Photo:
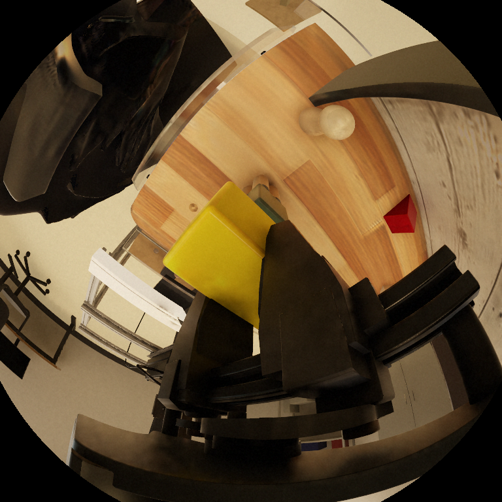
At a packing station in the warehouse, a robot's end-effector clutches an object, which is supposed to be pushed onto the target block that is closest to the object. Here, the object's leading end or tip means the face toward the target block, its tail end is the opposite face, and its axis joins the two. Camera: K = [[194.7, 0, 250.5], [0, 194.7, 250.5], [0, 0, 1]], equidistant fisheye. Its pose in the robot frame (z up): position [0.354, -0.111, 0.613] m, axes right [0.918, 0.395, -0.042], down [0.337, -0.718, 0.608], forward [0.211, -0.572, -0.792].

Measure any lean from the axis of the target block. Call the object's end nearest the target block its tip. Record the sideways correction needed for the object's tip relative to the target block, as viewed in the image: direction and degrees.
Left, 3°
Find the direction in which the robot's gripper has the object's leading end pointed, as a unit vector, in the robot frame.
[0.07, -0.03, -1.00]
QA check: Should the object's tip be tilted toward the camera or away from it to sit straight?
The tip should be tilted 3° toward the camera.
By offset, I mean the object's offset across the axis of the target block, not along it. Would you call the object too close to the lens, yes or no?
Yes
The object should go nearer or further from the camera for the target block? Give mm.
Further, 9 mm.
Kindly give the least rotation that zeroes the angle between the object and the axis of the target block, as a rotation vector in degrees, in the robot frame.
[2, 4, 0]
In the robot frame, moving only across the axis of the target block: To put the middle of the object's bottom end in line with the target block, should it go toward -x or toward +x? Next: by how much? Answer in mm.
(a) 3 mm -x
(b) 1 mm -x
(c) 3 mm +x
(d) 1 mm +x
c
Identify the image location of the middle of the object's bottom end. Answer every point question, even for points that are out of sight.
(259, 248)
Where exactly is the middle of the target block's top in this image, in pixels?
(258, 228)
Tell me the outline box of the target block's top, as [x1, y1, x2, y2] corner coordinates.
[225, 196, 292, 254]
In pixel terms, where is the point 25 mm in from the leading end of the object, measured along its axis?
(254, 288)
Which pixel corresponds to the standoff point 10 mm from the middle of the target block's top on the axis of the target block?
(258, 237)
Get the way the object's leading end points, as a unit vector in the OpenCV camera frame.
[0.10, -0.56, 0.82]
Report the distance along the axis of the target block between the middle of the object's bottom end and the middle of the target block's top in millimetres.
32 mm
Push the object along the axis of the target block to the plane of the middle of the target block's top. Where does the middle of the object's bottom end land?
(259, 215)
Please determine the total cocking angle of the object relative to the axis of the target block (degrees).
4 degrees
